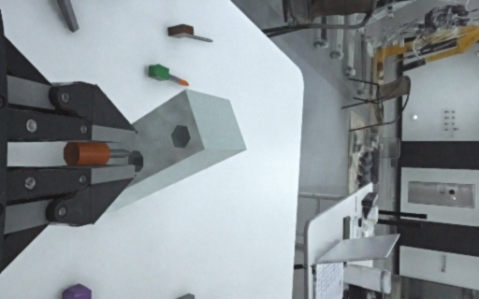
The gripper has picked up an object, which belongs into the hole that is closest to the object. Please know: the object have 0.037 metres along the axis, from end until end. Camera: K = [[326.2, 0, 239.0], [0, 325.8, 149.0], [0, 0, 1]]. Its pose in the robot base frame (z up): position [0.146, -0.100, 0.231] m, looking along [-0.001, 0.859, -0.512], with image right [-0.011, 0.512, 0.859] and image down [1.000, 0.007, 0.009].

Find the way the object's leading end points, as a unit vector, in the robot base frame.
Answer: [0.00, 1.00, -0.06]
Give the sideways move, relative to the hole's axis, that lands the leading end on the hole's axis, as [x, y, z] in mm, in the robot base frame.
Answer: [5.1, 0.0, -4.0]
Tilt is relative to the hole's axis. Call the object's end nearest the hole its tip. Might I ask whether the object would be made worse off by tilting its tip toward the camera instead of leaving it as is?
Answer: No
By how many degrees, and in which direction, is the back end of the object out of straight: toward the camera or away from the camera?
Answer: 3°, toward the camera
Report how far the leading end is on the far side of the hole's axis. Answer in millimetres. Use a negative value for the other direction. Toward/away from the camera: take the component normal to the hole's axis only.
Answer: -4.1
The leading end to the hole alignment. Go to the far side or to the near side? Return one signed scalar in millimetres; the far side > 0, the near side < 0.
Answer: 4.1
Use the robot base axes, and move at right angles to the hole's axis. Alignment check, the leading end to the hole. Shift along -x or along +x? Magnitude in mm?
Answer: +x, 5.1 mm
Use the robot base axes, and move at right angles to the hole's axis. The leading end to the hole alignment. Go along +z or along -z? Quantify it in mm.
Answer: -z, 4.0 mm
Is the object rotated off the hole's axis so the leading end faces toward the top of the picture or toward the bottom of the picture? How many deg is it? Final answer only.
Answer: 0°
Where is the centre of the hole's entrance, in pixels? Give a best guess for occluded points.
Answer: (135, 161)
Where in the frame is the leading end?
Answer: (129, 153)
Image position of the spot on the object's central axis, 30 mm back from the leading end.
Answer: (84, 153)
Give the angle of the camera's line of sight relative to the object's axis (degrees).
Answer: 46°
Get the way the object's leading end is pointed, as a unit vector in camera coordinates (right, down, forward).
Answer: [0.46, 0.01, 0.89]
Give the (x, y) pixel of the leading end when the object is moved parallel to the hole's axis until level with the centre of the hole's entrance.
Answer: (140, 153)
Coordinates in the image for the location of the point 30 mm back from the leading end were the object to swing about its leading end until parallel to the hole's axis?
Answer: (81, 153)
